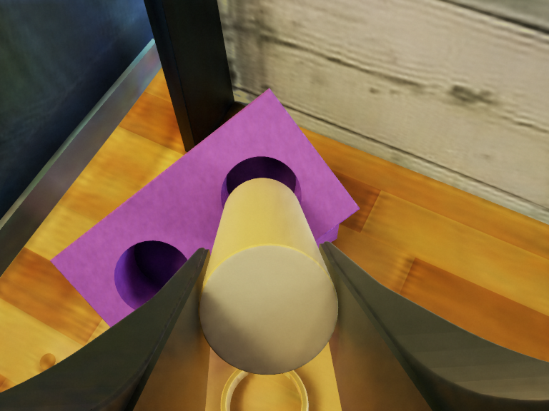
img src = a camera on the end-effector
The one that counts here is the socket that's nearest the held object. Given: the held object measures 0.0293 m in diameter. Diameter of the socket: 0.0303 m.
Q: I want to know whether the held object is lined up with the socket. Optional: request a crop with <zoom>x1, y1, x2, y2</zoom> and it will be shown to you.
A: <zoom>70, 100, 320, 350</zoom>
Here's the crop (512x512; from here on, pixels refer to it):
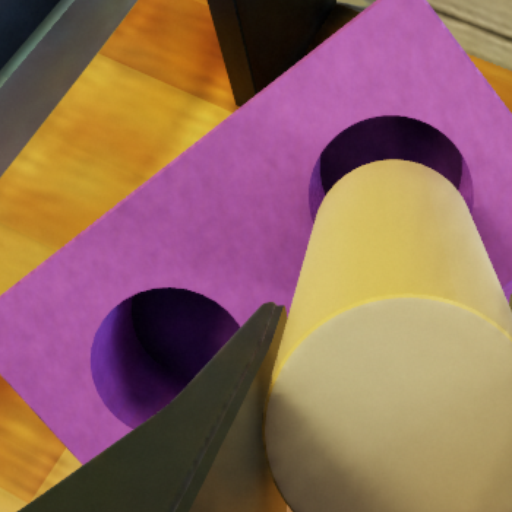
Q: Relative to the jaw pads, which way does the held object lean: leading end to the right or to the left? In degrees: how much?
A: 0°
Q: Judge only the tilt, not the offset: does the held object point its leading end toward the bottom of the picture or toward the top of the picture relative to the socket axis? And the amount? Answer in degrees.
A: 0°
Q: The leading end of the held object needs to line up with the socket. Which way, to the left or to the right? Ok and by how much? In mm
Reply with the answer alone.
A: 0 mm
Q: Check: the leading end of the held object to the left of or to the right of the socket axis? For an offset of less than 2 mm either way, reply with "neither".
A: neither
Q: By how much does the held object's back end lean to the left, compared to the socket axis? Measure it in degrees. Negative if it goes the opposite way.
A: -1
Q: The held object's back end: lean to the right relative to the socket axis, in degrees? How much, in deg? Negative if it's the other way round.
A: 1
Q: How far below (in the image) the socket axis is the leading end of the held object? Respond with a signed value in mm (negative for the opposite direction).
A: 7
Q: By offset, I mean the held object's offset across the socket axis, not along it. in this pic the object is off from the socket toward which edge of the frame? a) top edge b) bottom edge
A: b
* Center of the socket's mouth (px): (391, 197)
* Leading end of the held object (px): (393, 237)
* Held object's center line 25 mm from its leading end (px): (395, 272)
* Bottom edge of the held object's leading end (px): (393, 314)
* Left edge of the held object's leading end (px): (313, 238)
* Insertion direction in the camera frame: [-0.03, -0.20, 0.98]
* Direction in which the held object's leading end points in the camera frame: [-0.04, -0.20, 0.98]
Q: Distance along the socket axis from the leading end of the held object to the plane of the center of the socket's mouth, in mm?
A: Can't tell exactly from nearly end-on: roughly 0 to 20 mm. A side view would help.
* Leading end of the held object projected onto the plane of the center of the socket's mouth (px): (393, 235)
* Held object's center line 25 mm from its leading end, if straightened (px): (394, 272)
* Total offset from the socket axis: 7 mm
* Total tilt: 1°
